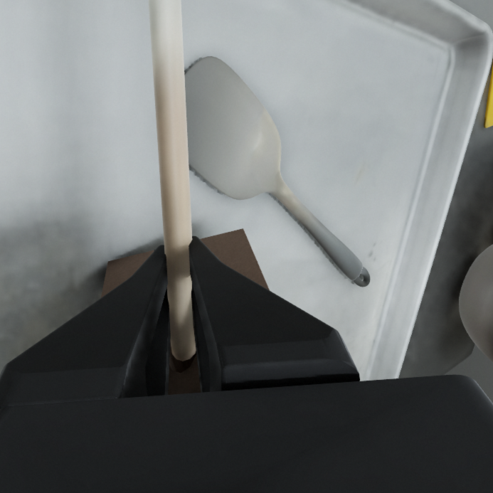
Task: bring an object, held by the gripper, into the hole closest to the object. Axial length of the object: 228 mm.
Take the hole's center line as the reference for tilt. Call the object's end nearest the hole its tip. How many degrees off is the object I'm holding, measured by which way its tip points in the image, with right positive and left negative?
-13.2°
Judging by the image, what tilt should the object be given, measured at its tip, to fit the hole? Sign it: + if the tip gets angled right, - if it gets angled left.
13.2°
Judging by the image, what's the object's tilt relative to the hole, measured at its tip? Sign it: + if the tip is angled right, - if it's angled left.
-13.2°
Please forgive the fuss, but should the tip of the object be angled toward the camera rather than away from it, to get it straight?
No
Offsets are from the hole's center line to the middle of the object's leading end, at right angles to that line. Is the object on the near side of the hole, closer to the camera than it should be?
Yes
